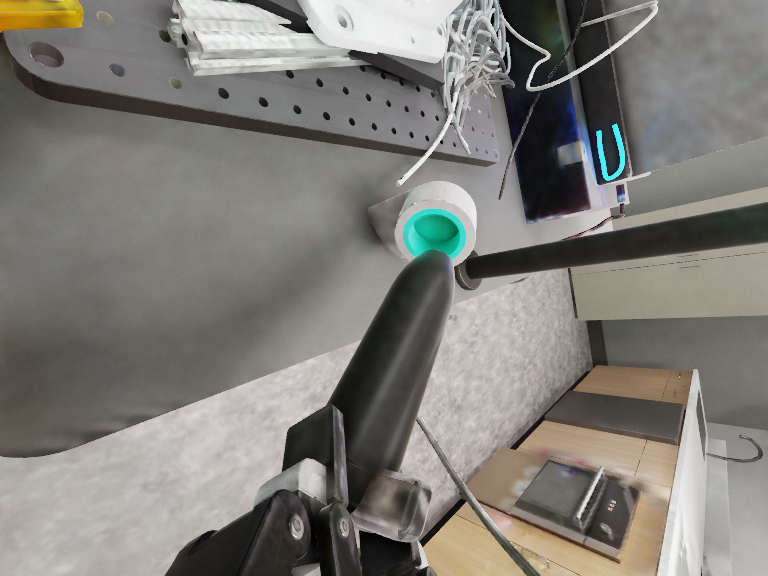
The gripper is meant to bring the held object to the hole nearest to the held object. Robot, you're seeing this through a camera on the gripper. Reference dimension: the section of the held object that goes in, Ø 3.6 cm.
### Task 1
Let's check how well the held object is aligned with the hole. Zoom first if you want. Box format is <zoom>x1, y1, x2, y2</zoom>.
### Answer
<zoom>290, 140, 630, 480</zoom>
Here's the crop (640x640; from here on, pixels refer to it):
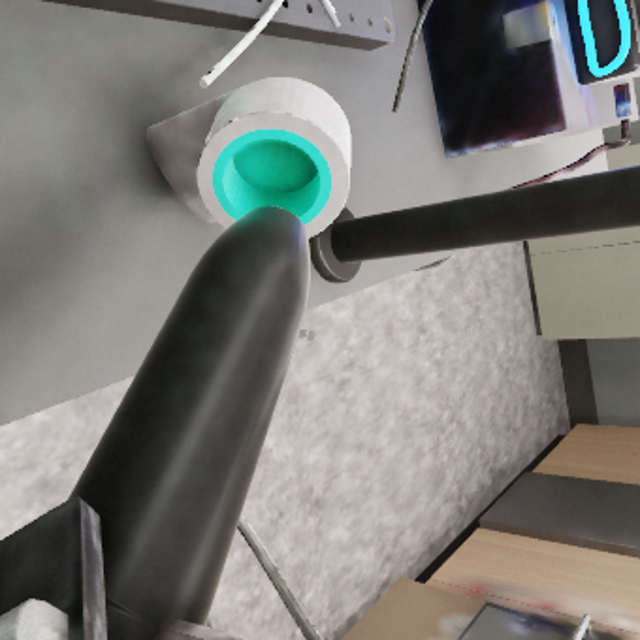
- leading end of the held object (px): [274, 231]
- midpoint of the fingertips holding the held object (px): [108, 575]
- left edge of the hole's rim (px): [222, 175]
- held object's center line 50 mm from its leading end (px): [231, 331]
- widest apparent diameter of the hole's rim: 98 px
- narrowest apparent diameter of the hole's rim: 84 px
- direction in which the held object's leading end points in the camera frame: [0.37, -0.66, 0.65]
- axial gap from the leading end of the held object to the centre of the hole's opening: 27 mm
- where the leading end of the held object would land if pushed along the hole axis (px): [281, 192]
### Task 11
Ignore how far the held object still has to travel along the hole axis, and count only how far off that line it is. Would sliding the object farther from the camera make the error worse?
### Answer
Yes
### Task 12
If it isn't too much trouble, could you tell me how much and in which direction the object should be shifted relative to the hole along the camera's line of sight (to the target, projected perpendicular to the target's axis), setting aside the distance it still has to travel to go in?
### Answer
3 mm toward the camera
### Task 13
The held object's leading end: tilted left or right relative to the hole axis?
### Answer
right
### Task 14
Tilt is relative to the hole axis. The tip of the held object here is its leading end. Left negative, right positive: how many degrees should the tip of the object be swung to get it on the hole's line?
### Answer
-8°
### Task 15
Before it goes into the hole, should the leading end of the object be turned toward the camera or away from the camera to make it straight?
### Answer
away
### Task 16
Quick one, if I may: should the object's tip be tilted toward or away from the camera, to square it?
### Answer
Away
